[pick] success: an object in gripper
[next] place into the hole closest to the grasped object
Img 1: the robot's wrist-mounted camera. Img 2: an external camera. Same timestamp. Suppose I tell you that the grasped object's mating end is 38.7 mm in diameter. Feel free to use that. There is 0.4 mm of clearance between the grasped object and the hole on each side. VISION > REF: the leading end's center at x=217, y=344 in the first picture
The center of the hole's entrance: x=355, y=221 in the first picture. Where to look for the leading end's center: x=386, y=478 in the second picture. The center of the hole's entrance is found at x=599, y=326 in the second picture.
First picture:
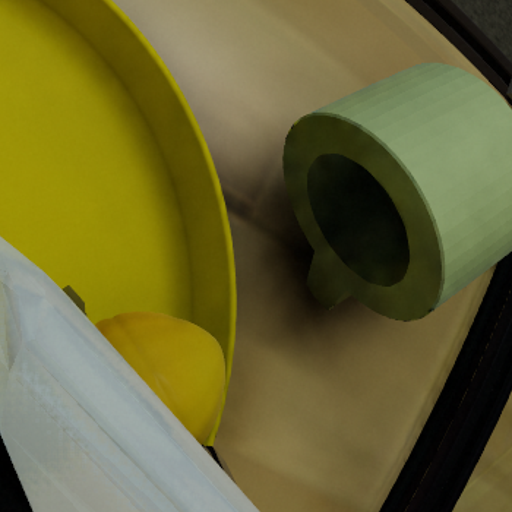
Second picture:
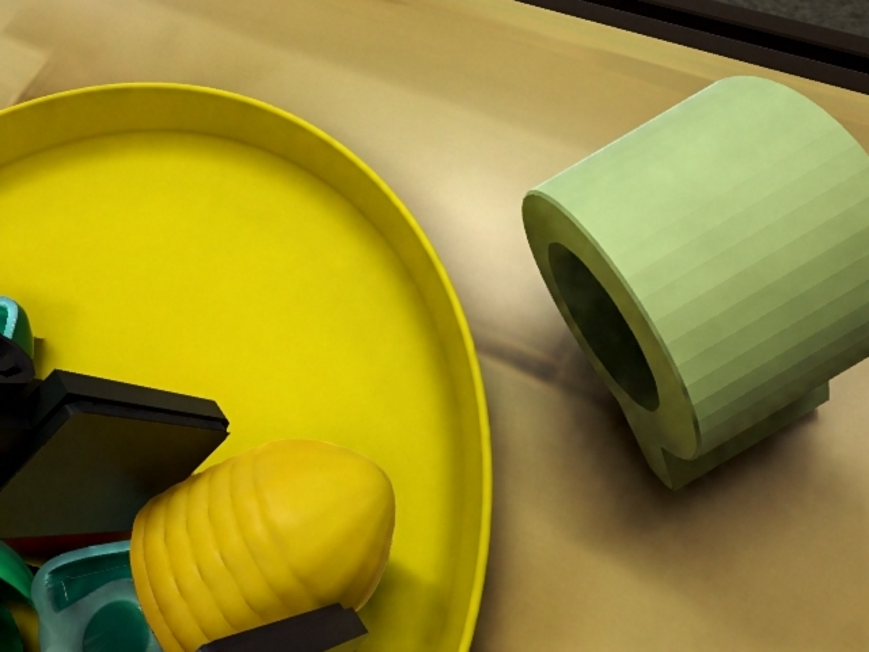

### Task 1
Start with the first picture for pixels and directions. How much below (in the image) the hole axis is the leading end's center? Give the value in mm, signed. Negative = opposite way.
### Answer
+7.6

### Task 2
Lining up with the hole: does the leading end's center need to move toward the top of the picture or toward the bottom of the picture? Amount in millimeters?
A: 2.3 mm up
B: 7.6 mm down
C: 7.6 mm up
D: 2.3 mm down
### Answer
C

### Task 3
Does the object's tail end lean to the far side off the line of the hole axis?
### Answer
yes

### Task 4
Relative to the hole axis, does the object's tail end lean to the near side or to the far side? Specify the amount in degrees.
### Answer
far side, 4°

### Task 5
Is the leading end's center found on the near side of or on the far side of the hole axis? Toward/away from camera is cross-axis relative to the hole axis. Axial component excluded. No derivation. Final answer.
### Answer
near side

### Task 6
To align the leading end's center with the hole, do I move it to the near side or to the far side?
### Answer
far side
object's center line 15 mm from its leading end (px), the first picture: x=162, y=378
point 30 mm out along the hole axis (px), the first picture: x=267, y=275
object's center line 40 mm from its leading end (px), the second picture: x=212, y=586
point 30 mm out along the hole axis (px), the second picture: x=472, y=401
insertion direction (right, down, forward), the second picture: [0.86, -0.50, 0.01]
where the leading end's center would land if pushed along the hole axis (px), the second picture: x=619, y=341
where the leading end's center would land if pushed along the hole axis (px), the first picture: x=377, y=242
